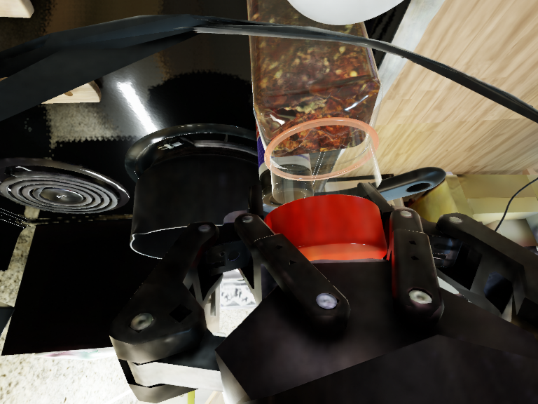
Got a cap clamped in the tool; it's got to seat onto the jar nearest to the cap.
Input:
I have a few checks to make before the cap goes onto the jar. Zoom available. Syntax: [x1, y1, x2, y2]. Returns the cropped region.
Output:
[230, 90, 440, 300]
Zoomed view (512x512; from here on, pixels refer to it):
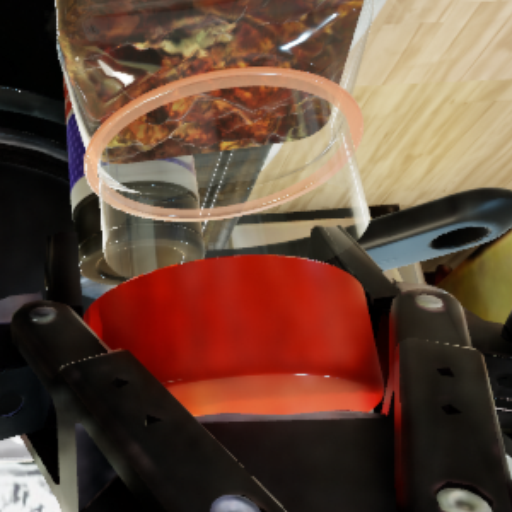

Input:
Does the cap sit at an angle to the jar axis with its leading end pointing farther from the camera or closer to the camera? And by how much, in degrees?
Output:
farther, 5°

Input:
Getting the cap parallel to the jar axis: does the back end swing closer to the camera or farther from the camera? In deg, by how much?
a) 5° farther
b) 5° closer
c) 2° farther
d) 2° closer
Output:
a

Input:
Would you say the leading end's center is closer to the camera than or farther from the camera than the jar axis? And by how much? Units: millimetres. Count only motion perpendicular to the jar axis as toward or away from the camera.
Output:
farther, 10.1 mm

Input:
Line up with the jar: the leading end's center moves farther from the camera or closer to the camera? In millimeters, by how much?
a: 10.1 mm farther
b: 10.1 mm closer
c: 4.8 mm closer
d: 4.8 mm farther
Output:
b

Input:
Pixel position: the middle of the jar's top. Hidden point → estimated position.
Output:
[220, 163]

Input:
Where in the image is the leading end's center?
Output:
[219, 318]

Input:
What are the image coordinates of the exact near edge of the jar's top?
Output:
[211, 80]

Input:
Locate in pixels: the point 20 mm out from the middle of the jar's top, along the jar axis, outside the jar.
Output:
[234, 253]

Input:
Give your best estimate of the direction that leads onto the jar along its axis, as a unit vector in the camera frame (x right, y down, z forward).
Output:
[-0.07, -0.93, 0.37]

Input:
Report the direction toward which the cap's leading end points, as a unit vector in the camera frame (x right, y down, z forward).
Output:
[-0.04, -0.89, 0.44]

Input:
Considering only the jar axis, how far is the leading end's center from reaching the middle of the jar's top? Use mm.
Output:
29.6 mm

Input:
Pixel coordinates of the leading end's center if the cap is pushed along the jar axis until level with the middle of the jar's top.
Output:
[201, 189]

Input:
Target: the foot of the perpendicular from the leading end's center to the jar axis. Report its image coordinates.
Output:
[241, 300]
